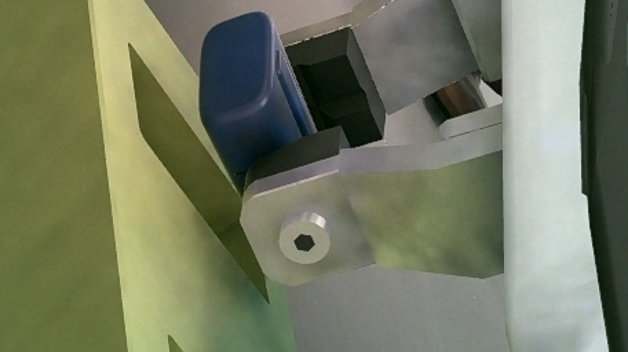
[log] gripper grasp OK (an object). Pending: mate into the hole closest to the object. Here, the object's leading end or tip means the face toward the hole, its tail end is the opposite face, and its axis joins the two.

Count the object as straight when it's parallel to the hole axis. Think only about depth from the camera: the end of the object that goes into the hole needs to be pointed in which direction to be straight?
Toward the camera

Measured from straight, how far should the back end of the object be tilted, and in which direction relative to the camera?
2.7°, away from the camera

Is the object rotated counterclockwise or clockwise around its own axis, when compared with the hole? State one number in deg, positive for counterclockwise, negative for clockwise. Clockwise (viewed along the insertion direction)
5.7

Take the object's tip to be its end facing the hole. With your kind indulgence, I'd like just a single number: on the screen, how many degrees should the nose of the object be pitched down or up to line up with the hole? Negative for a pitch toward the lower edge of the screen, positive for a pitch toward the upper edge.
-13.3°

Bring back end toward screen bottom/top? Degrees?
Toward screen top, 13.3°

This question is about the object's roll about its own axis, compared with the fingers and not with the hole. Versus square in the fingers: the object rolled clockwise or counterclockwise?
counterclockwise

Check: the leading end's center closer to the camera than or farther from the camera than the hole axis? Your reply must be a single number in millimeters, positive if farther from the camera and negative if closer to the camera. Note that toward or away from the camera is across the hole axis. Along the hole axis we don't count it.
0.2

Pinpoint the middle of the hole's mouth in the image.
(198, 174)

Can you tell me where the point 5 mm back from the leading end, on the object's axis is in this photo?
(264, 149)

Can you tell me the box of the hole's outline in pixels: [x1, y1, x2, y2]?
[127, 39, 271, 311]

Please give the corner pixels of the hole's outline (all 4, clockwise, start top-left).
(127, 39), (252, 211), (271, 311), (140, 133)

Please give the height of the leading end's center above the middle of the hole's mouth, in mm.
6.9 mm

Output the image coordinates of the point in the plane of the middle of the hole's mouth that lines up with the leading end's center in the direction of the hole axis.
(199, 175)

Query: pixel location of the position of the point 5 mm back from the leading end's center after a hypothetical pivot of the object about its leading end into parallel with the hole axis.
(262, 142)
